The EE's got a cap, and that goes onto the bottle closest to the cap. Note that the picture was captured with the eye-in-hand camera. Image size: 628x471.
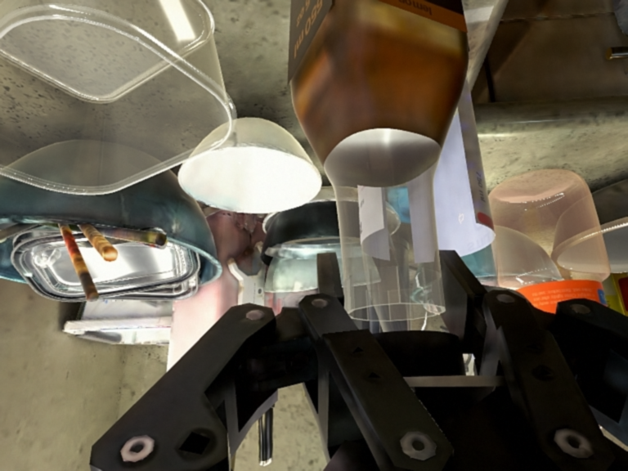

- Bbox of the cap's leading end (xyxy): [337, 330, 459, 353]
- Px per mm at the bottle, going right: 2.9
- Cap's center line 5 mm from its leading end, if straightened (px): (398, 358)

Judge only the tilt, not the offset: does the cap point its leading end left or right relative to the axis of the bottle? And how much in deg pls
1° left

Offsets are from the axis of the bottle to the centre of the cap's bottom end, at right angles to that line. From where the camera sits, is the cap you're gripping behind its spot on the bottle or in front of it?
In front

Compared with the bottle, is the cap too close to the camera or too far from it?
Too close

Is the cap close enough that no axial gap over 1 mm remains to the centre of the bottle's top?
No
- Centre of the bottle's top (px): (394, 312)

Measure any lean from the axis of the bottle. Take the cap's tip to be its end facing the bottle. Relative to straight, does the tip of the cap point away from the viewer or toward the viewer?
away

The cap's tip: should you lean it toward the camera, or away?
toward
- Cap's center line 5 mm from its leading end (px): (398, 358)
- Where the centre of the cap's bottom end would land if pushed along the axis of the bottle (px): (394, 311)
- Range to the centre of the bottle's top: 16.0 cm
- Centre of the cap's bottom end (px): (397, 343)
